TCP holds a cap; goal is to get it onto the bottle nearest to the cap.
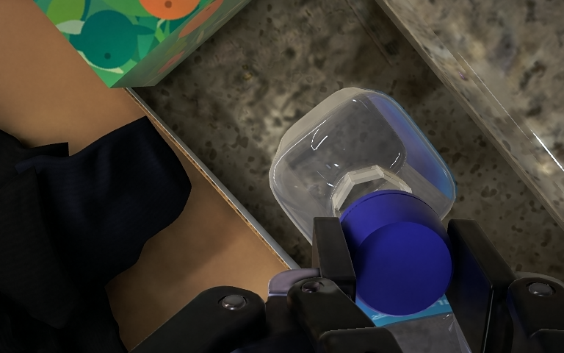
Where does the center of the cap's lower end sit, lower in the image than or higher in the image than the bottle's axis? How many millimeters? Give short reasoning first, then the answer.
Leading end at (387, 242), bottle at (376, 214)
Gap along the axis ≈ 16.4 mm
Pushed straight on, it lands at (380, 228)
Its miss has a component of 13.8 px down in the image
Scale that way ≈ 3.14 px/mm
Offset = 13.8 / 3.14 = 4.4 mm
Answer: 4.4 mm lower
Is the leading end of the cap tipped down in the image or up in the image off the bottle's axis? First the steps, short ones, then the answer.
Leading end at (387, 242)
20 mm back along its center line: (400, 267)
If it were straight, that would be at (398, 262)
The difference has a component of 4.4 px down in the image
At about 3.8 px/mm, that's 4.4 / 3.8 = 1.2 mm
Its back end leans asin(1.2 / 20) = 3° that way, so its leading end points up in the image
Answer: up
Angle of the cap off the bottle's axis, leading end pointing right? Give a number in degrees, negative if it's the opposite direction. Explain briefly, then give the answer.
Leading end at (387, 242)
20 mm back along its center line: (400, 267)
If it were straight, that would be at (398, 262)
The difference has a component of 3.1 px right
At about 3.96 px/mm, that's 3.1 / 3.96 = 0.8 mm
Its back end leans asin(0.8 / 20) = 2° that way, so its leading end points left
Answer: -2
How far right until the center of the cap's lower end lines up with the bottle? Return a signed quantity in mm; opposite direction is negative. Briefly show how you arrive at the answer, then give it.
Leading end at (387, 242), bottle at (376, 214)
Gap along the axis ≈ 16.4 mm
Pushed straight on, it lands at (380, 228)
Its miss has a component of 4.5 px right
Scale that way ≈ 3.23 px/mm
Offset = 4.5 / 3.23 = 1.4 mm
Answer: -1.4
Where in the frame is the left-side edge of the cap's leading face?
(332, 242)
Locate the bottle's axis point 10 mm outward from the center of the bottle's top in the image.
(380, 221)
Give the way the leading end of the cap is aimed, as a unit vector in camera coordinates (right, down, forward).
[0.00, -0.22, 0.98]
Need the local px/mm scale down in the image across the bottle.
3.2
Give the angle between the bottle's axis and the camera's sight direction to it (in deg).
14
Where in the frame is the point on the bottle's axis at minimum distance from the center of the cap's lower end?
(383, 227)
